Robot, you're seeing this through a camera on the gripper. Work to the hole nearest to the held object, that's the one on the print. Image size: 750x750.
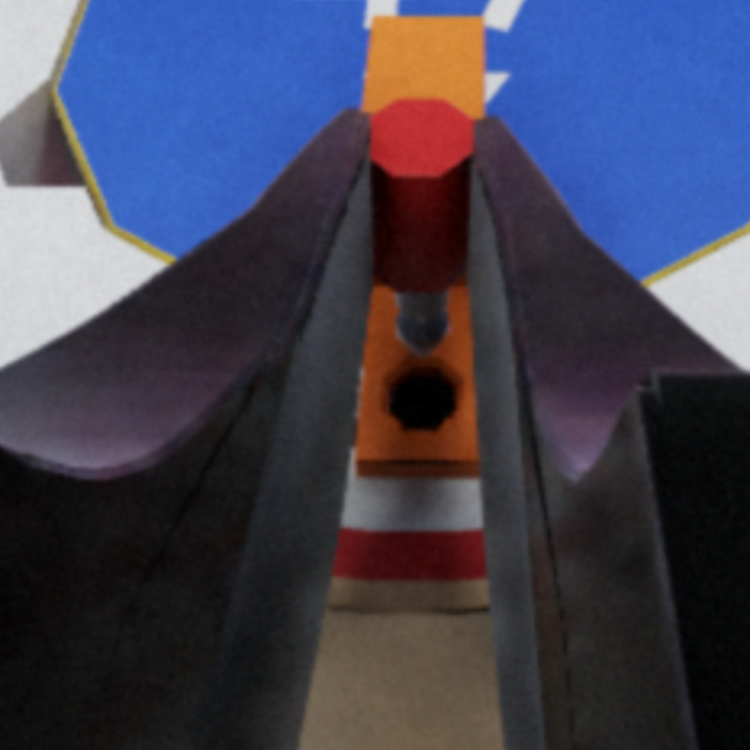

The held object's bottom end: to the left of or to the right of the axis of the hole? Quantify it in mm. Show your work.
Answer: Bottom at (423, 350), hole at (421, 394)
Gap along the axis ≈ 1.4 mm
Pushed straight in, it lands at (423, 357)
Its miss has a component of 3.4 px to the right
Scale that way ≈ 8.8 px/mm
Offset = 3.4 / 8.8 = 0.4 mm
Answer: right, 0.4 mm
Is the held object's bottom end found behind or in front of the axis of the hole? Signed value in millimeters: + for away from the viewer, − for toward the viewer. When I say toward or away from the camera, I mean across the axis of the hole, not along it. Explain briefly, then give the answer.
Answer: Bottom at (423, 350), hole at (421, 394)
Gap along the axis ≈ 1.4 mm
Pushed straight in, it lands at (423, 357)
Its miss has a component of 36.1 px away from the viewer
Scale that way ≈ 8.03 px/mm
Offset = 36.1 / 8.03 = 4.5 mm
Answer: 4.5
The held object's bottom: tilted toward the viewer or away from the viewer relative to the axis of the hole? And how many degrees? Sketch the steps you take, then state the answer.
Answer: If it were straight, the held object would be seen about 35° from end-on
It's seen about 41° from end-on
Its rear end leans 41 - 35 = 6° away from the viewer, so its bottom points toward the viewer
Answer: toward, 6°
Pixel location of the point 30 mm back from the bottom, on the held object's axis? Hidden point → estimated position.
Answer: (418, 145)
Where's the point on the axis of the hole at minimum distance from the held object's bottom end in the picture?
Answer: (421, 386)
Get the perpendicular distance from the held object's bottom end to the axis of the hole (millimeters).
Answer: 4.5 mm
